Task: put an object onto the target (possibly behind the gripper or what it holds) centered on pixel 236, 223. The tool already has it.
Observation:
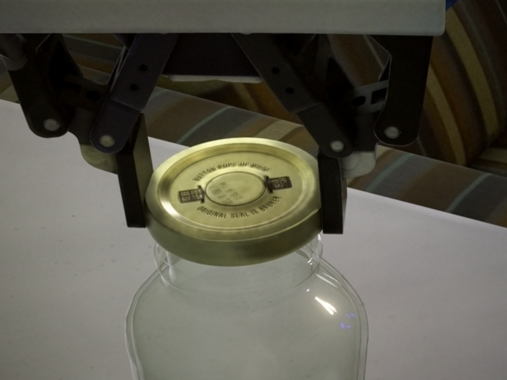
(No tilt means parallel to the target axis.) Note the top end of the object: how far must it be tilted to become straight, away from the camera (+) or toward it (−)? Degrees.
4.1°

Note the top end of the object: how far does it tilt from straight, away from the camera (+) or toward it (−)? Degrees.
-4.1°

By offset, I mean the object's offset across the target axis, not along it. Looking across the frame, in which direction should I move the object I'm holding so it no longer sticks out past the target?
To the left.

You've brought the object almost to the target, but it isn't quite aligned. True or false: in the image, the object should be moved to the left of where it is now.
True

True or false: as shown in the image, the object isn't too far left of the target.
True
